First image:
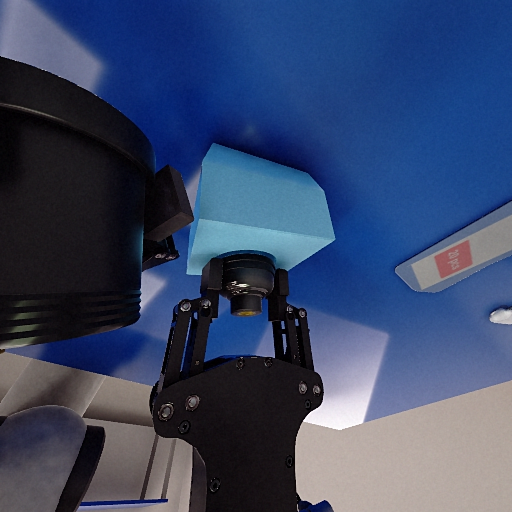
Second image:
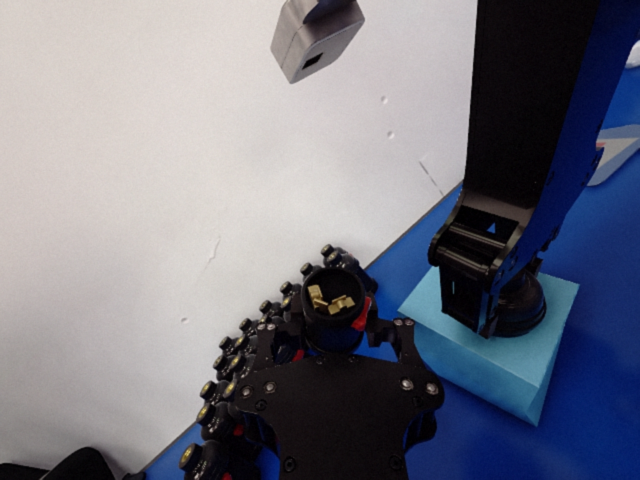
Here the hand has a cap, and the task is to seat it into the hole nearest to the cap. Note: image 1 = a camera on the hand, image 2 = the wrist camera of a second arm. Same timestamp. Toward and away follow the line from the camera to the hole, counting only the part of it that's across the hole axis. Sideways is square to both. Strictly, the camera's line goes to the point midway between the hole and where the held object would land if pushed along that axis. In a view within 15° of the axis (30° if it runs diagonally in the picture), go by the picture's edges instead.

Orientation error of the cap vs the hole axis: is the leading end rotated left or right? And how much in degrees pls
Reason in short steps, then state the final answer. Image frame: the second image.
Leading end at (500, 303)
10 mm back along its center line: (500, 292)
If it were straight, that would be at (502, 293)
The difference has a component of 1.8 px left
At about 2.15 px/mm, that's 1.8 / 2.15 = 0.8 mm
Its back end leans asin(0.8 / 10) = 5° that way, so its leading end points right
Final answer: 5 deg right
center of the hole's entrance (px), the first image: (244, 263)
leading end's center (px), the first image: (244, 267)
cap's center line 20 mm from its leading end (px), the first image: (245, 295)
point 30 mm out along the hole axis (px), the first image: (246, 309)
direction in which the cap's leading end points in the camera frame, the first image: [-0.06, -0.88, 0.46]
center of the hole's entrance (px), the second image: (494, 304)
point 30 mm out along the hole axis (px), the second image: (501, 270)
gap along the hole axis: 1.7 mm
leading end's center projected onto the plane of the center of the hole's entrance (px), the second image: (499, 305)
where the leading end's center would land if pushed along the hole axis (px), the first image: (244, 264)
